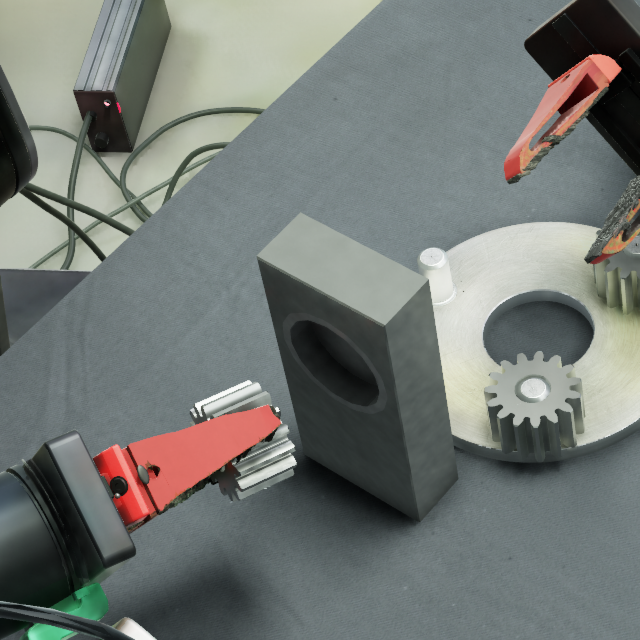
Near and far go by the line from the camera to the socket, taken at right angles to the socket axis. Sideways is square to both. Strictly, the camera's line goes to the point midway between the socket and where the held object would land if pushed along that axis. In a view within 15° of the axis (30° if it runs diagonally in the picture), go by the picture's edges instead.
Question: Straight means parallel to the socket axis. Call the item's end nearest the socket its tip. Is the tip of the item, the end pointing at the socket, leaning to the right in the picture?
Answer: Yes
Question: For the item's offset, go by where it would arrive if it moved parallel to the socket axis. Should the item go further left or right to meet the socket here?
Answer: right
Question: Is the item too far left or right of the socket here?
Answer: left
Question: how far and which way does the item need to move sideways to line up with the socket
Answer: 0.7 mm right
